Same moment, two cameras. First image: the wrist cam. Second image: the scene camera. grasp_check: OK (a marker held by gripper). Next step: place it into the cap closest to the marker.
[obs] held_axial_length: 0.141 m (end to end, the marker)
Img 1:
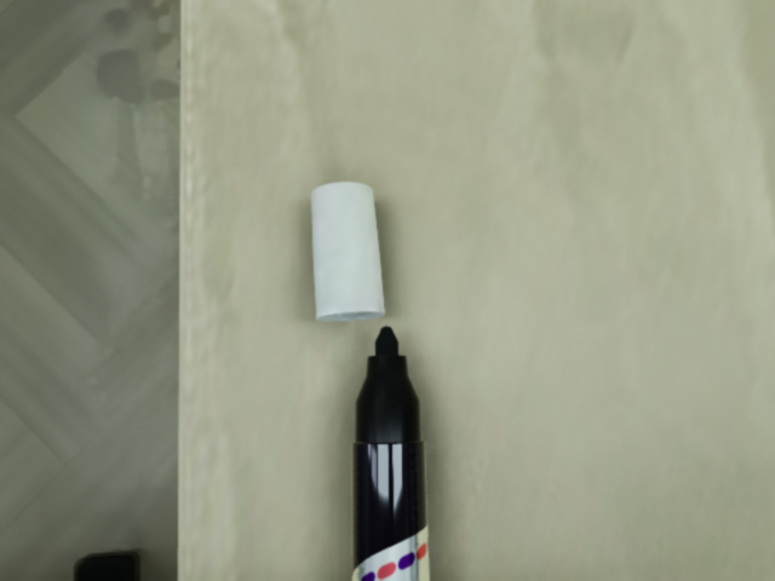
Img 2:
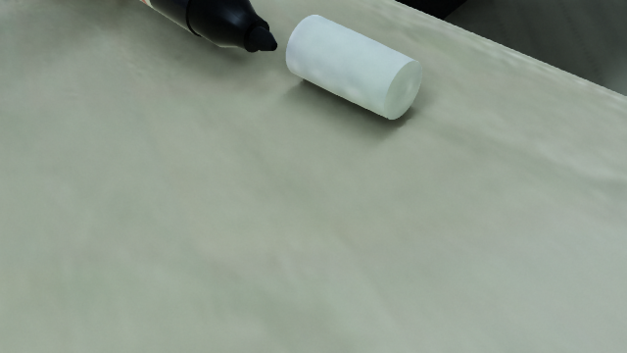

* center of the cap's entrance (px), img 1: (350, 316)
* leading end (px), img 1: (386, 325)
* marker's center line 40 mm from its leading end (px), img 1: (389, 530)
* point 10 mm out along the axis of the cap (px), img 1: (354, 363)
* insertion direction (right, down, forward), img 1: [-0.08, -0.98, 0.16]
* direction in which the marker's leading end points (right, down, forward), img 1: [-0.02, -0.98, 0.19]
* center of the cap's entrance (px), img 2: (307, 45)
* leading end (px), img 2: (275, 47)
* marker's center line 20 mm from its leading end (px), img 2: (219, 13)
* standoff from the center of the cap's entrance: 2.8 mm
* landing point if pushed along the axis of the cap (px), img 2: (284, 51)
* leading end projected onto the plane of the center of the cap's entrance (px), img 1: (385, 312)

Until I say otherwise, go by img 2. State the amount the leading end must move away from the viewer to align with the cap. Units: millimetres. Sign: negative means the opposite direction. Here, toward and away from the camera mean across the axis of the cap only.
6.8

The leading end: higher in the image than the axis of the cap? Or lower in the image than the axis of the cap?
lower

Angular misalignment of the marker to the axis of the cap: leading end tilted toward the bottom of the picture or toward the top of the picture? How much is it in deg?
down, 3.6 degrees

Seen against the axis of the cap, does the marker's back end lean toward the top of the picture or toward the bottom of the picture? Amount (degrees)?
up, 3.6 degrees

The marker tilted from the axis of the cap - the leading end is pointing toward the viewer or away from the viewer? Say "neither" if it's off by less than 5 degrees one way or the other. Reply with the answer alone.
neither

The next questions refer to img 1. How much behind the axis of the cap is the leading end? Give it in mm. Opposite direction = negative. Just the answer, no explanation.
-2.4

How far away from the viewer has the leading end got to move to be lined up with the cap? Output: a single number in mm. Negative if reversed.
2.4
